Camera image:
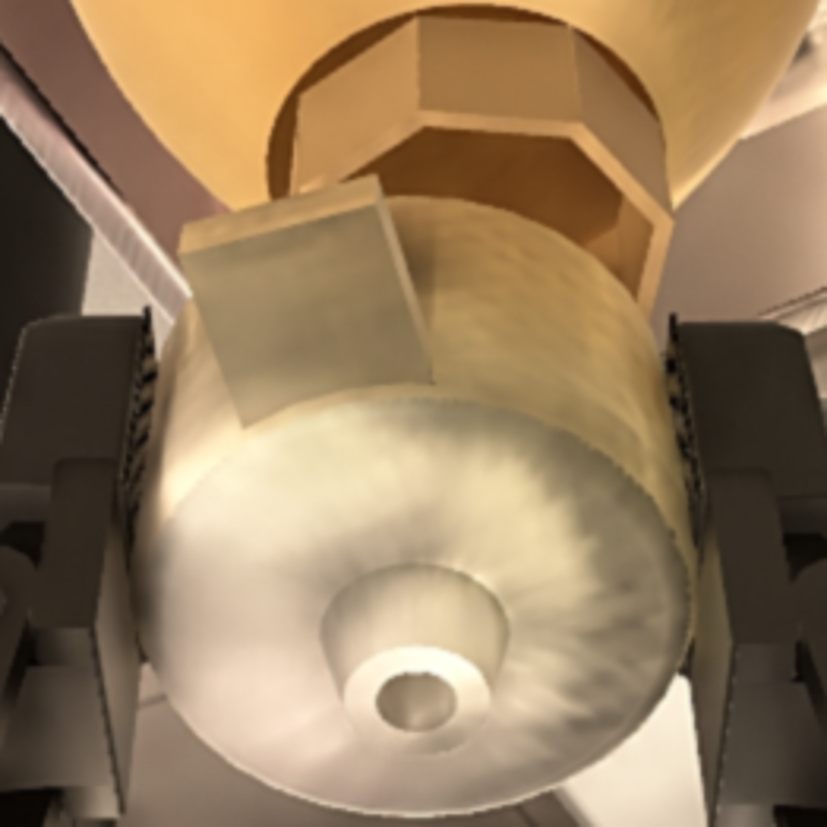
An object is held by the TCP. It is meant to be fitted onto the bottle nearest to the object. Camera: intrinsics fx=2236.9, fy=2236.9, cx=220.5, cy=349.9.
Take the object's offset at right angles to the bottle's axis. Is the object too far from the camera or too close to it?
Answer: Too close to the camera, by 2.0 mm.
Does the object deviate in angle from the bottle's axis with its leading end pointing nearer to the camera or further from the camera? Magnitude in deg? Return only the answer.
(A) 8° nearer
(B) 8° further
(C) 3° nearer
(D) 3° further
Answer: B
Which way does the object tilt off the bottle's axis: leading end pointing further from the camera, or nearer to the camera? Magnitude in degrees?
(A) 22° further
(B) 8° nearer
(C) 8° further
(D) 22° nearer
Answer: C
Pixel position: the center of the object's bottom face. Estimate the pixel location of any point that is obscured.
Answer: (407, 409)
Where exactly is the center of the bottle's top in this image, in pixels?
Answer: (473, 266)
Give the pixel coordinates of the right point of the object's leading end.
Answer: (666, 398)
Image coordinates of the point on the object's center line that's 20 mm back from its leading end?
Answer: (414, 590)
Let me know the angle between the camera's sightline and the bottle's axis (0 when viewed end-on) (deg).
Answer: 40
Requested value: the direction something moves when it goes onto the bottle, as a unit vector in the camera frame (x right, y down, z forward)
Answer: [0.05, -0.67, 0.74]
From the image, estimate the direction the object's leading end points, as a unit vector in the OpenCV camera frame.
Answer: [0.05, -0.57, 0.82]
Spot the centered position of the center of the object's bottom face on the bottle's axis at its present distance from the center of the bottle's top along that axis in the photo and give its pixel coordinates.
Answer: (481, 426)
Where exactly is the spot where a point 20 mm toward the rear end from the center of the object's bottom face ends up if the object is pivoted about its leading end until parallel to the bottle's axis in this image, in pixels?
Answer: (410, 619)
